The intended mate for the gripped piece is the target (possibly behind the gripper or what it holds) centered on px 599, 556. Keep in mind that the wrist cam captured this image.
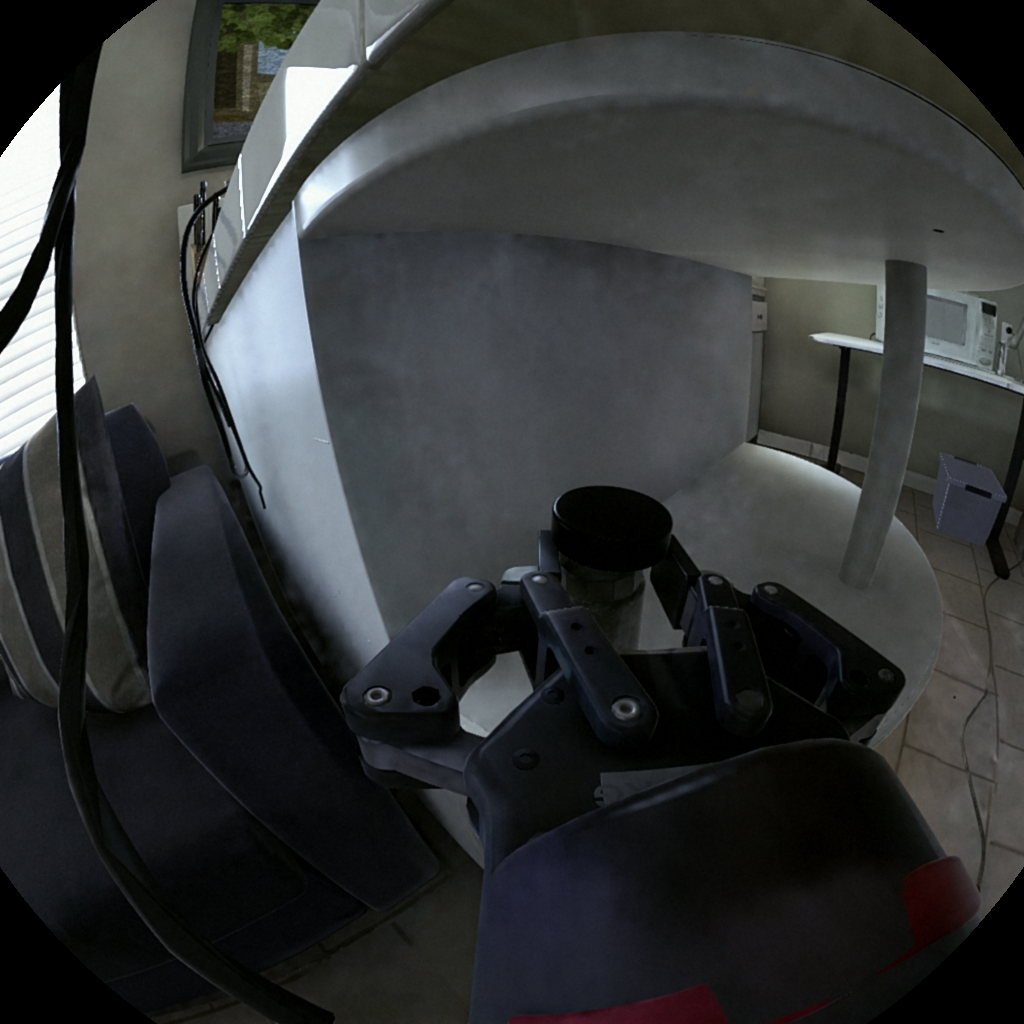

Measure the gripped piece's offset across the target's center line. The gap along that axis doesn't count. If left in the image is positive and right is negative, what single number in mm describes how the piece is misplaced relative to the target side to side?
-4 mm
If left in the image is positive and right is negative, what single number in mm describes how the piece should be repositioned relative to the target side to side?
+4 mm
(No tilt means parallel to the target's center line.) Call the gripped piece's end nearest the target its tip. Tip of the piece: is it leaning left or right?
Left.
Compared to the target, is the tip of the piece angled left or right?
Left.
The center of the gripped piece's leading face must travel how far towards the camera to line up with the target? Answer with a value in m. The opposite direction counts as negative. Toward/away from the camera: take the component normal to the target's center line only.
-0.016
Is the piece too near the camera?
Yes
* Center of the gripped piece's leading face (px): (609, 537)
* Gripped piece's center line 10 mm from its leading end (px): (613, 514)
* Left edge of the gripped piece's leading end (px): (550, 531)
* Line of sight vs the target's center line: 57 degrees
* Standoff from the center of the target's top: 0.019 m
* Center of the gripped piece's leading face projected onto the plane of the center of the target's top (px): (608, 579)
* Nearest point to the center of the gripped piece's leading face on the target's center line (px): (599, 517)
